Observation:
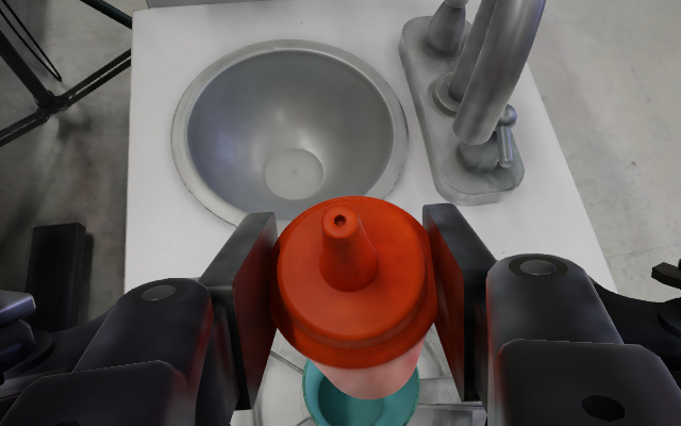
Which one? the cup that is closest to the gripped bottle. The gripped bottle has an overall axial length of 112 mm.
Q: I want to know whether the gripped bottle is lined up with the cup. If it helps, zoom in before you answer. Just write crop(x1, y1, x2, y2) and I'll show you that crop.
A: crop(220, 36, 610, 426)
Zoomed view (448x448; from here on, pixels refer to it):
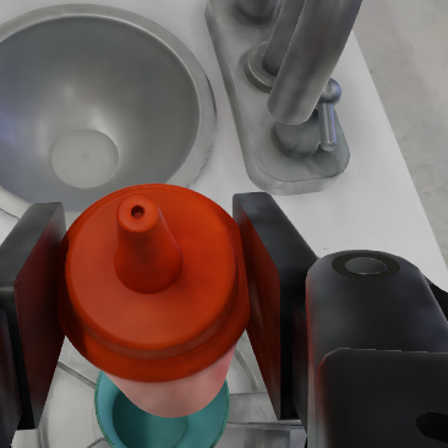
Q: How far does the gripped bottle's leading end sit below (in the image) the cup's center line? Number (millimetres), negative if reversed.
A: -7.2
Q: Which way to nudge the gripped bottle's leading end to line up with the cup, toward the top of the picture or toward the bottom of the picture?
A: Down
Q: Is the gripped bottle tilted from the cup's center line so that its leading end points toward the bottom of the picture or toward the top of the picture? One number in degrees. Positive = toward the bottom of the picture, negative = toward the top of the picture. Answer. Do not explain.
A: -1
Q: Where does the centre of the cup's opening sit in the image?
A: (162, 397)
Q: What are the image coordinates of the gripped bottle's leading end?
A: (170, 357)
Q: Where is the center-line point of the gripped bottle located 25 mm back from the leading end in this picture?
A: (167, 341)
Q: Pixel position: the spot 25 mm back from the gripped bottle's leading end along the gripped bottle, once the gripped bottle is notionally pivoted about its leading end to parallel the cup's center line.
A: (180, 339)
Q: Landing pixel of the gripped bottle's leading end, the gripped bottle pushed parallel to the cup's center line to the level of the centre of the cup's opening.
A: (159, 376)
